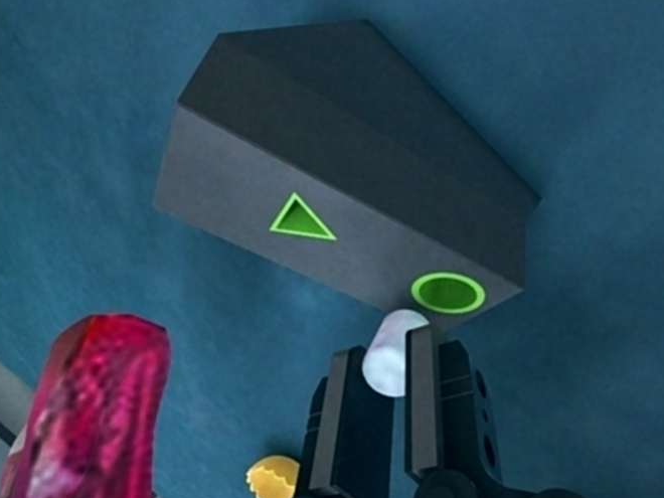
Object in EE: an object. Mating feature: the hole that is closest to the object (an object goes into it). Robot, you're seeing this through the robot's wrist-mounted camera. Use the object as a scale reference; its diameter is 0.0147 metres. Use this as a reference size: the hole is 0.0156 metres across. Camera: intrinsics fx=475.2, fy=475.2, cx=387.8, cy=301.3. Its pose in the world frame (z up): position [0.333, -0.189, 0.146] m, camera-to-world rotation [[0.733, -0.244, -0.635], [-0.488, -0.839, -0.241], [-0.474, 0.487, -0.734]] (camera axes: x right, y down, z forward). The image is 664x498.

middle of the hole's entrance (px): (447, 294)
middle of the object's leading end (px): (407, 331)
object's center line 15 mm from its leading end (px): (395, 360)
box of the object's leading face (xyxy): [382, 307, 433, 353]
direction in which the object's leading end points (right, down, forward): [0.23, -0.44, 0.87]
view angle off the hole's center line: 57°
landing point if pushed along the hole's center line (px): (410, 308)
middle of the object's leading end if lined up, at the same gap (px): (444, 318)
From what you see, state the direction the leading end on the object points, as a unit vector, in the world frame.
[-0.28, 0.04, -0.96]
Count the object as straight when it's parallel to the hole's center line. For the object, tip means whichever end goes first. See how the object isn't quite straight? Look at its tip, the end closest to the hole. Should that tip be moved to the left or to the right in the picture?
Left
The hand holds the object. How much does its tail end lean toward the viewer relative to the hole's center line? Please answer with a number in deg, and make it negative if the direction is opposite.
+31
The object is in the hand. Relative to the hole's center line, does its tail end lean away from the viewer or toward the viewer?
toward
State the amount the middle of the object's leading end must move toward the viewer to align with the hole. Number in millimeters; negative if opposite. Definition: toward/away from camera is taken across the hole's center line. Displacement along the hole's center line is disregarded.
+10
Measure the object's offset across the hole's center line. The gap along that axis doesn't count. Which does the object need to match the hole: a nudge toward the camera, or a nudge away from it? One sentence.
It needs a nudge toward the camera.
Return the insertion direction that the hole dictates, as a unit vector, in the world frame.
[0.00, 0.51, -0.86]
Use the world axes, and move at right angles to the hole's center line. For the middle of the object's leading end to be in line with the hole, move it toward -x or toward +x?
+x
